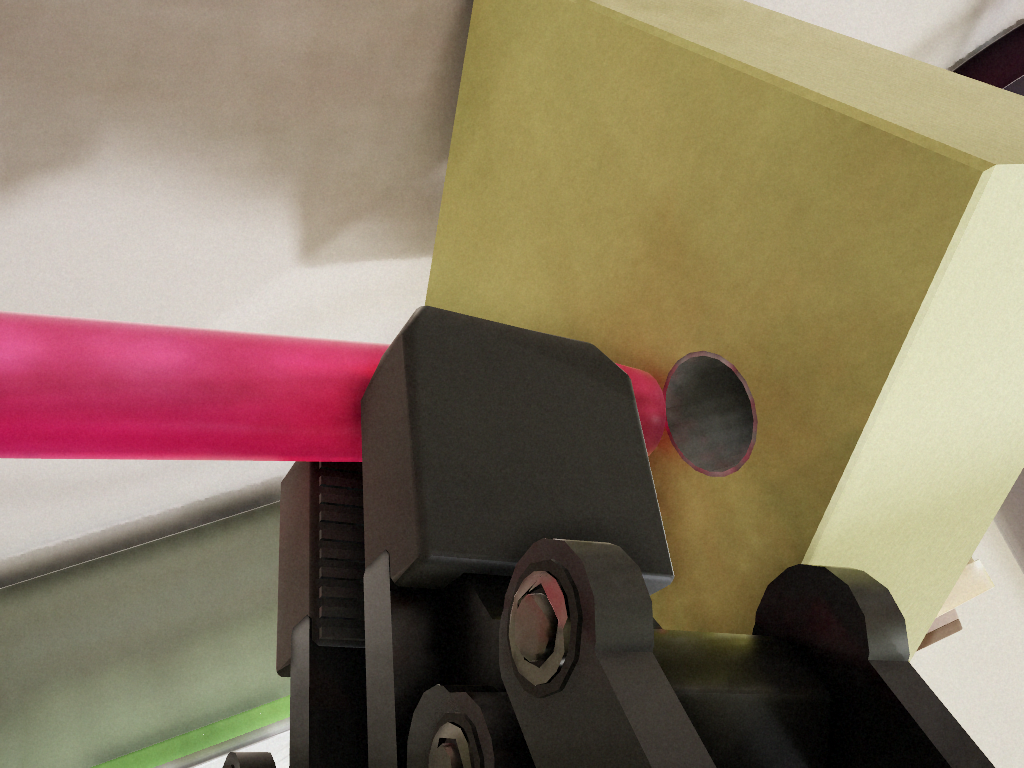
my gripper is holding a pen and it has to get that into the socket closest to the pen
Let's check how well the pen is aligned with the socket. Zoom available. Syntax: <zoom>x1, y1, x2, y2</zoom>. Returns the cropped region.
<zoom>520, 300, 810, 590</zoom>
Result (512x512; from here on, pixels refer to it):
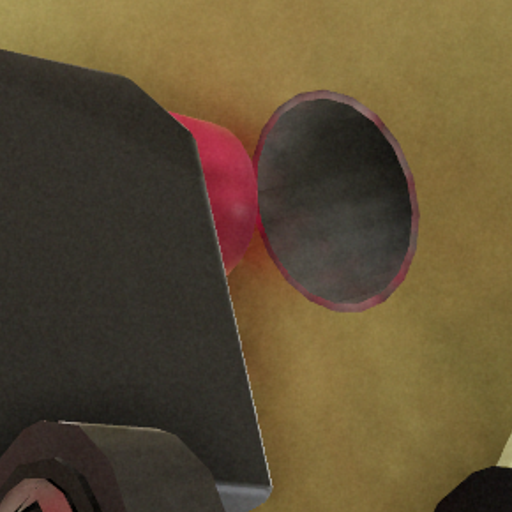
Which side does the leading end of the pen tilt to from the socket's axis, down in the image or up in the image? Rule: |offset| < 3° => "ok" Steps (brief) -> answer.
Leading end at (222, 203)
10 mm back along its center line: (63, 196)
If it were straight, that would be at (67, 239)
The difference has a component of 42.6 px up in the image
At about 21.01 px/mm, that's 42.6 / 21.01 = 2.0 mm
Its back end leans asin(2.0 / 10) = 12° that way, so its leading end points down in the image
Answer: down
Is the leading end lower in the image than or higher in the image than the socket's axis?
higher
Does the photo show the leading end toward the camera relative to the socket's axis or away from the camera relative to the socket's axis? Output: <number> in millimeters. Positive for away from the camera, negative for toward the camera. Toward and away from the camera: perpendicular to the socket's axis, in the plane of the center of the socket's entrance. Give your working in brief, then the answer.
Leading end at (222, 203), socket at (330, 201)
Gap along the axis ≈ 1.2 mm
Pushed straight in, it lands at (239, 200)
Its miss has a component of 87.9 px away from the camera
Scale that way ≈ 14.05 px/mm
Offset = 87.9 / 14.05 = 6.3 mm
Answer: 6.3
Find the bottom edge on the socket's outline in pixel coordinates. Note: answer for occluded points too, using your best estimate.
(355, 304)
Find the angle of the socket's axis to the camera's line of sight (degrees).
45°
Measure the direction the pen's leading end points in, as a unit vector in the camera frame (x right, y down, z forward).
[0.84, 0.05, 0.54]
